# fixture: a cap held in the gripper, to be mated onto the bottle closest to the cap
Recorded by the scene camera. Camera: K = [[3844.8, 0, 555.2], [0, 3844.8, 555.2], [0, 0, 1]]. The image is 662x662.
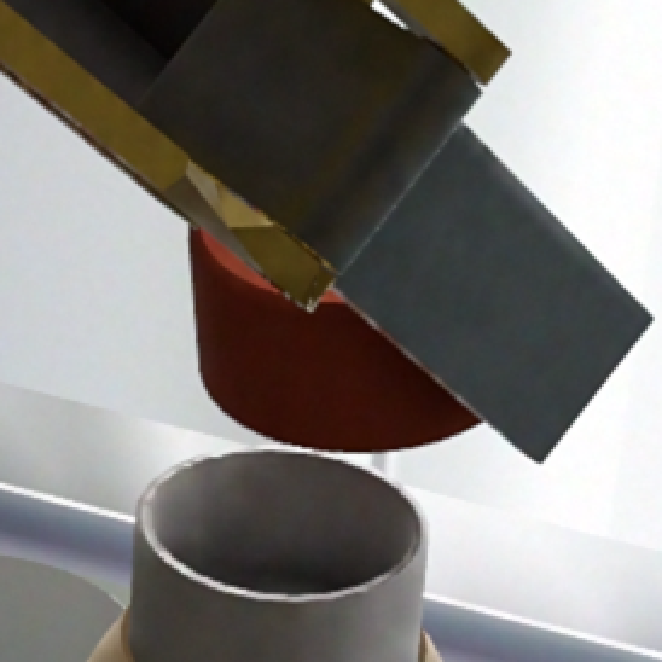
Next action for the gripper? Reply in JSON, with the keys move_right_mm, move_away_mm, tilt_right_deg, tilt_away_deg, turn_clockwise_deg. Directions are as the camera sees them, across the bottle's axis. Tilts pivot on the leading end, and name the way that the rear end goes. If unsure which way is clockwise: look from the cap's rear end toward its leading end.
{"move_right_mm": -8.3, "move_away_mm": -1.8, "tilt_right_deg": 7, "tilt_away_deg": 5, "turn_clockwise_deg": 0}

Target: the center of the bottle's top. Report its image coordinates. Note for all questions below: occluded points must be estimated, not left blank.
(282, 521)

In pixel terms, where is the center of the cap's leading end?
(366, 354)

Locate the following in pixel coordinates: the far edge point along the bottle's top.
(290, 443)

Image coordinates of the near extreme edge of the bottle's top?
(274, 604)

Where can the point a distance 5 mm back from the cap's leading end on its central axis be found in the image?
(364, 319)

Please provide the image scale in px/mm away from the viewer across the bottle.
4.5

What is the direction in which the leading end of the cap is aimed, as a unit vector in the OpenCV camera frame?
[0.01, 0.79, 0.62]

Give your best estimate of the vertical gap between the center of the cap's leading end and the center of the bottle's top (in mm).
23.4

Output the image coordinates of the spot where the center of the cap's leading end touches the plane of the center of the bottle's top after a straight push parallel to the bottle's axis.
(351, 519)
